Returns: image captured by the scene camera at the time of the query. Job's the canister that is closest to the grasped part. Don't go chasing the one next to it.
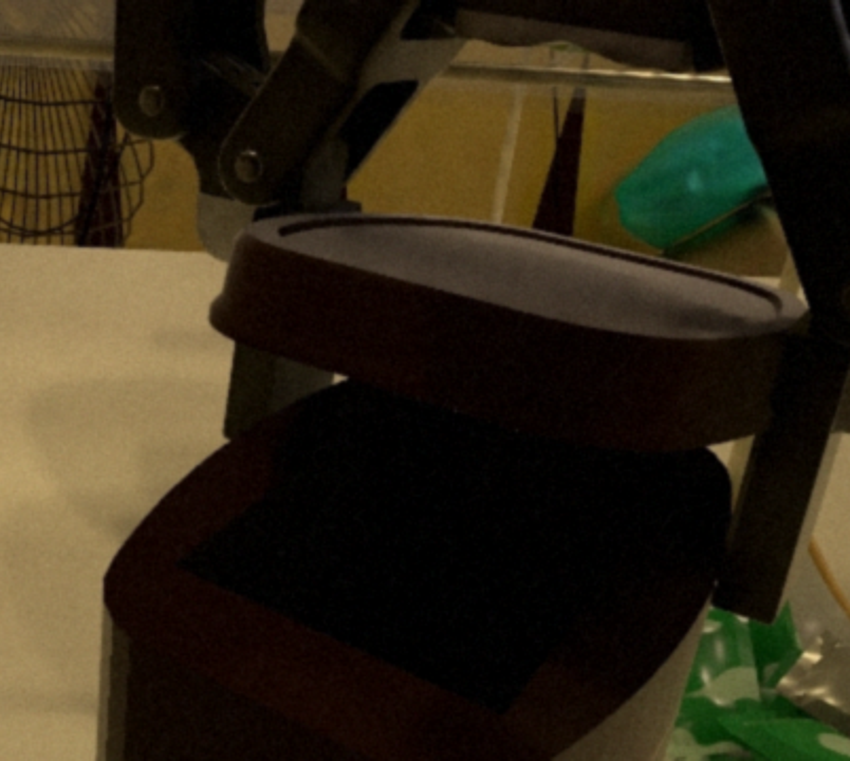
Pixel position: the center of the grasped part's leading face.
(523, 349)
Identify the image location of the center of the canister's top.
(445, 518)
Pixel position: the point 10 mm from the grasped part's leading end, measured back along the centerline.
(539, 281)
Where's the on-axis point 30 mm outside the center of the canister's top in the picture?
(483, 306)
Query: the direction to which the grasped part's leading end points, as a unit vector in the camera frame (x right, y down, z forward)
[-0.17, 0.95, 0.25]
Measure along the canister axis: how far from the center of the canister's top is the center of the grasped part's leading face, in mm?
13.1 mm
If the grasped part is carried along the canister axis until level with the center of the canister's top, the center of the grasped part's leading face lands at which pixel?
(507, 429)
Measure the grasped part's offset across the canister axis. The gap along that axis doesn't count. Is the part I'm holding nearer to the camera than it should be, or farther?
It's farther than it should be.
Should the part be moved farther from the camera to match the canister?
No
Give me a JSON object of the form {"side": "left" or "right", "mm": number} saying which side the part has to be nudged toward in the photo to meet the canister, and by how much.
{"side": "left", "mm": 5.9}
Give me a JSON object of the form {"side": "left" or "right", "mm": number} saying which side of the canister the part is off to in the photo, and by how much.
{"side": "right", "mm": 5.9}
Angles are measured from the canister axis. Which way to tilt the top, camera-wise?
Toward the camera.
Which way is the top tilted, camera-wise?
Away from the camera.
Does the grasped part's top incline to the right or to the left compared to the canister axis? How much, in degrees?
right, 2.6°
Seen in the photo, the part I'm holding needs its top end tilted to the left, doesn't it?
Yes
